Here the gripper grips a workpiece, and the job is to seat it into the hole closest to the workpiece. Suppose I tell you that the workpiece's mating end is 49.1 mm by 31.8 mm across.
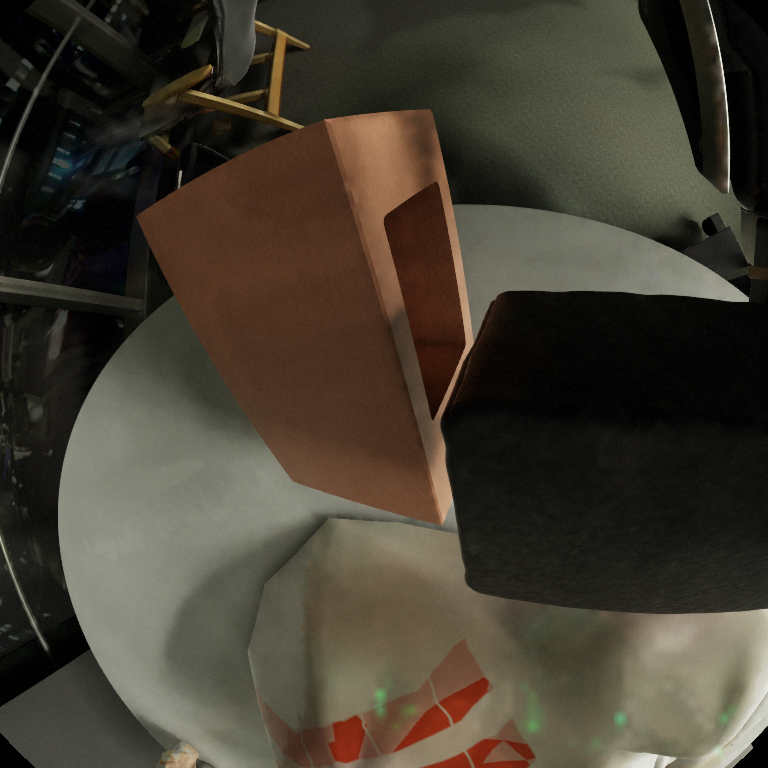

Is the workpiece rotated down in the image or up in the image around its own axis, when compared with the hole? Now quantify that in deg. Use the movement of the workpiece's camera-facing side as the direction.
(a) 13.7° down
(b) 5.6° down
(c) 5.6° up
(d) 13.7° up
c
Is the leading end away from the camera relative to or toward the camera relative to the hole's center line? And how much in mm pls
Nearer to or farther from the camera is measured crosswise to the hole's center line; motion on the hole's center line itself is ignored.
17.4 mm toward
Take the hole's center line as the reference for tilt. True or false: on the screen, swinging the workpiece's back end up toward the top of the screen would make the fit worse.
True
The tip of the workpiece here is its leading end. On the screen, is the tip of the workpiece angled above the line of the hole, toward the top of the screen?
No
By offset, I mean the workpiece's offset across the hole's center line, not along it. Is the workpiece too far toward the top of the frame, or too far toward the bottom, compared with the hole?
Too far toward the bottom
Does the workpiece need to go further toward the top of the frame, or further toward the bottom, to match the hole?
Further toward the top
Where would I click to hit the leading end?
[478, 455]
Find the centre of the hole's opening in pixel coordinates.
[437, 298]
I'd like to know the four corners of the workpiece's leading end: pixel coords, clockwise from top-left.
[485, 296], [499, 472], [462, 588], [429, 415]
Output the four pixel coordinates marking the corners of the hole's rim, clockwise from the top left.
[381, 217], [437, 179], [466, 345], [432, 423]
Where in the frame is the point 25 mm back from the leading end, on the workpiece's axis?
[621, 469]
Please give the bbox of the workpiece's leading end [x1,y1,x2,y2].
[429, 296, 499, 588]
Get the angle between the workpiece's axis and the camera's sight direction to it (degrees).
78.3
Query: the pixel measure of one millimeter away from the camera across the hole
1.7
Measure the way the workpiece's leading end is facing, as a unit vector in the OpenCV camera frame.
[-0.88, -0.05, 0.47]
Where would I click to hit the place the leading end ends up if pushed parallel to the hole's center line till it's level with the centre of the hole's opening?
[393, 440]
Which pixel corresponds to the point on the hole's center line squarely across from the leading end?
[508, 300]
